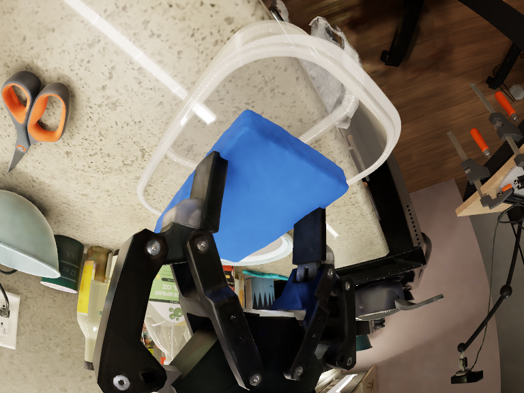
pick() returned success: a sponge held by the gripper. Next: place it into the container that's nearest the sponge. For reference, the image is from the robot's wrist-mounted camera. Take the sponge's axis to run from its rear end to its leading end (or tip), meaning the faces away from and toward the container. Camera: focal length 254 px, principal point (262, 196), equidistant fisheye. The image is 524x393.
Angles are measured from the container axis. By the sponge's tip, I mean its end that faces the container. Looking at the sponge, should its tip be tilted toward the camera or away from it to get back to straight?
toward
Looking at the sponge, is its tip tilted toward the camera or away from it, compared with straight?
away
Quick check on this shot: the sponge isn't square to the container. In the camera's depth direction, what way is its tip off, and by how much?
Away from the camera, 8.9°
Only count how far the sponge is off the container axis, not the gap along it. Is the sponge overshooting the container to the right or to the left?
left
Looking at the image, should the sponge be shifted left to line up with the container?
No
